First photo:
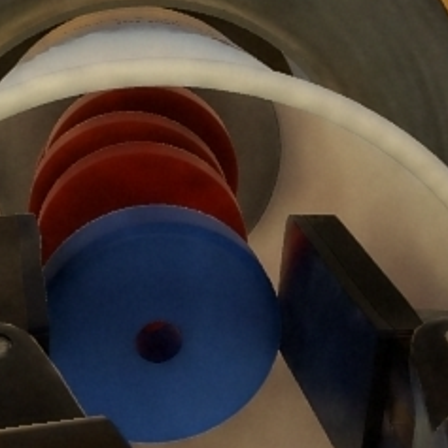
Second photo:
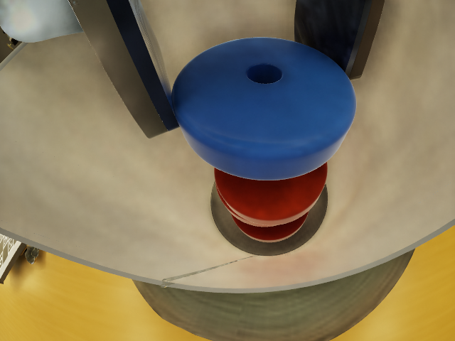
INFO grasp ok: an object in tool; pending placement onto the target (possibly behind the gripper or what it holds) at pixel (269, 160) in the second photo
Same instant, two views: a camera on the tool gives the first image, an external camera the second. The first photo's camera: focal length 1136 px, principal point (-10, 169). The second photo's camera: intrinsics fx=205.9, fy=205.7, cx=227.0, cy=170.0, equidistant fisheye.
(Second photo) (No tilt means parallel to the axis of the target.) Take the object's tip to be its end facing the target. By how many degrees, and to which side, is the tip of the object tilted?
6° to the left
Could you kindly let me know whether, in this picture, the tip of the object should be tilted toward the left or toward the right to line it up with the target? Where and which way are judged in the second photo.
The tip should be tilted toward the right.
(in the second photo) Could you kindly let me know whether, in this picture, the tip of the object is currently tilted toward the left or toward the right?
The tip is tilted toward the left.
